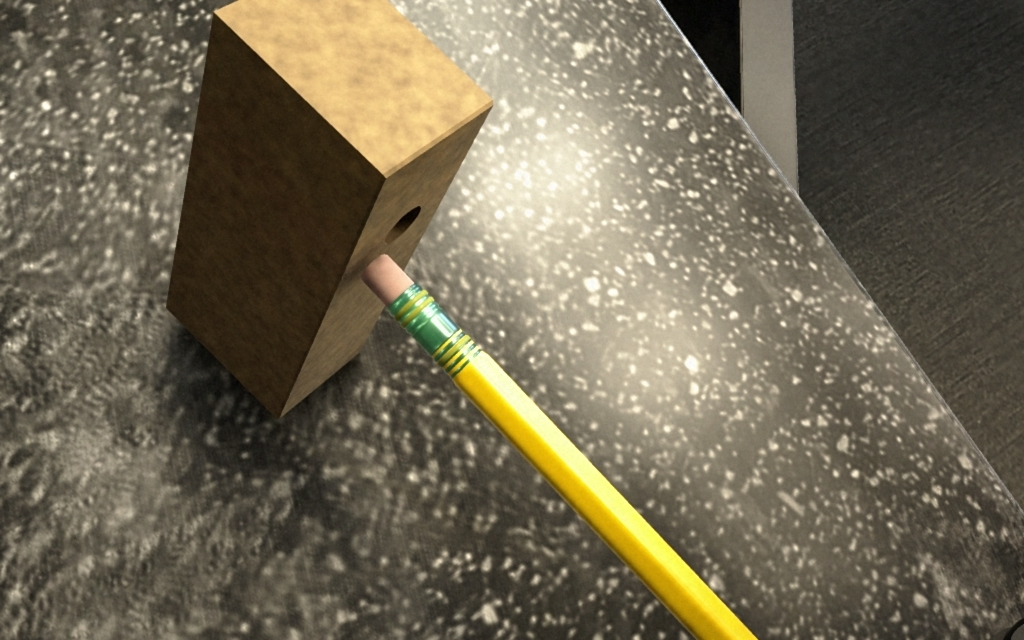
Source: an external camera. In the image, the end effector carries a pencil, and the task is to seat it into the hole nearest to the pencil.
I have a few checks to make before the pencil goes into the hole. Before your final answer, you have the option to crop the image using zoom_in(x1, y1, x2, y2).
zoom_in(240, 160, 540, 460)
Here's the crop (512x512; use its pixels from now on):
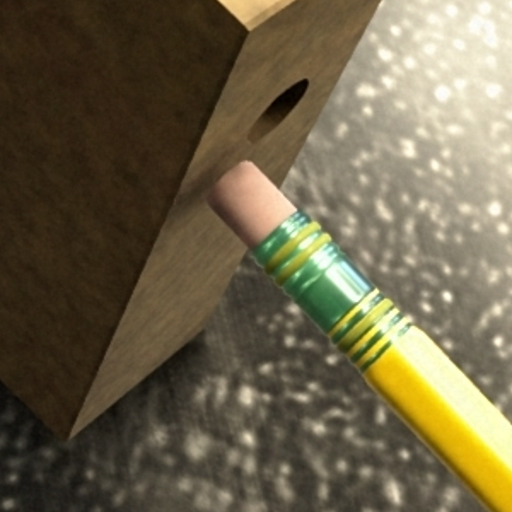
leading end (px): (225, 178)
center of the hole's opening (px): (277, 111)
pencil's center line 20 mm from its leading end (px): (361, 322)
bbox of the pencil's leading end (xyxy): [202, 157, 247, 199]
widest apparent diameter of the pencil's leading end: 61 px
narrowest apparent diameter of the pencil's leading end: 9 px
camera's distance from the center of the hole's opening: 16.8 cm
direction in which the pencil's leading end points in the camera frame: [-0.69, -0.73, 0.01]
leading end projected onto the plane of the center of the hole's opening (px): (214, 168)
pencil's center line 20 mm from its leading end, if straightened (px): (366, 316)
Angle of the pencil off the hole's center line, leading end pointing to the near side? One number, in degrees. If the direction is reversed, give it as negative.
4
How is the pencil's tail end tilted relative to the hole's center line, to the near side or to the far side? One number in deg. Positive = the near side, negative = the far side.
-4
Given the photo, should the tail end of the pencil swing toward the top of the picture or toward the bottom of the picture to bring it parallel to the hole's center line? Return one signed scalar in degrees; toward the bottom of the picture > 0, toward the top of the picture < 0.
-2
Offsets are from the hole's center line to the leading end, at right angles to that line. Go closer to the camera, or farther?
Farther.
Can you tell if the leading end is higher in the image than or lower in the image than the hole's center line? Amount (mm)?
lower, 8.6 mm
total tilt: 5 deg
